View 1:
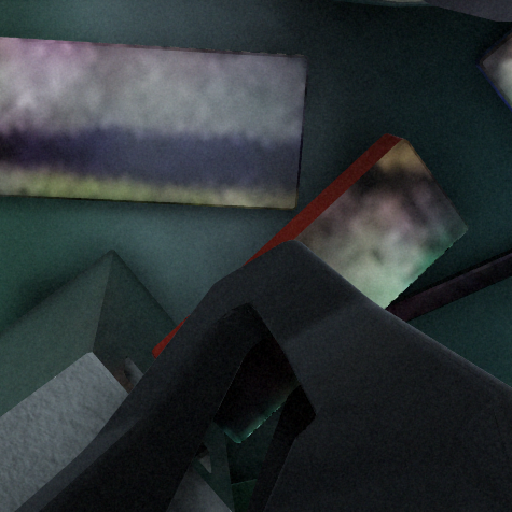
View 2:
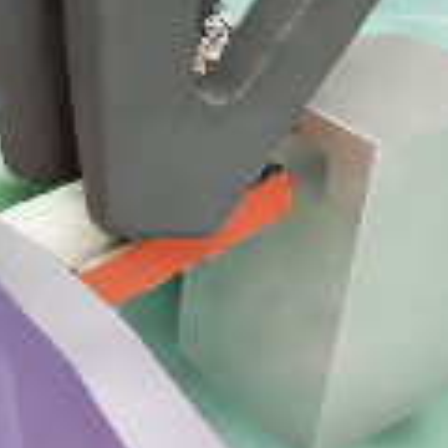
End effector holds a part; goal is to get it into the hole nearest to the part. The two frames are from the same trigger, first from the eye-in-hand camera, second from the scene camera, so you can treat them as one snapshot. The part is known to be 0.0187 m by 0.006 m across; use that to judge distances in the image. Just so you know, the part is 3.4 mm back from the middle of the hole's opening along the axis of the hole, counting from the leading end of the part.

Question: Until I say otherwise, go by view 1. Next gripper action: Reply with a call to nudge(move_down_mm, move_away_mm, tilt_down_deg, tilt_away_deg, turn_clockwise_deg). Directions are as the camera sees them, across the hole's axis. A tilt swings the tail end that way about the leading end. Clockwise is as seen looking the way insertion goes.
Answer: nudge(-0.4, -3.3, 7, -8, 10)
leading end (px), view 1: (194, 399)
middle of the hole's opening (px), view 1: (168, 414)
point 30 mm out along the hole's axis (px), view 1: (341, 290)
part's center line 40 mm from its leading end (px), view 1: (394, 212)
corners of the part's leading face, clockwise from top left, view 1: (147, 351), (226, 428), (239, 447), (157, 368)
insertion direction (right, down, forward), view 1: [-0.80, 0.59, 0.12]
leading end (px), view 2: (239, 170)
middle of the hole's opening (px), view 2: (271, 149)
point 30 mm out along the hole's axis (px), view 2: (50, 195)
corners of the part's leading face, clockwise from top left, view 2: (189, 131), (289, 165), (294, 211), (195, 173)
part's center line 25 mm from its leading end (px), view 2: (66, 251)
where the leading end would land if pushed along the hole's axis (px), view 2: (260, 165)
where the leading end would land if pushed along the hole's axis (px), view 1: (175, 413)
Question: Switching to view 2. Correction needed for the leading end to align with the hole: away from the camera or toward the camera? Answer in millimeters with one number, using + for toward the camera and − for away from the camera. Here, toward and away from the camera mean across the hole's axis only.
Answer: +2.9
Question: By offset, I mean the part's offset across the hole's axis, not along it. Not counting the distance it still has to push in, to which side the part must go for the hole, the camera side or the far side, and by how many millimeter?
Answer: To the camera side, 2.9 mm.
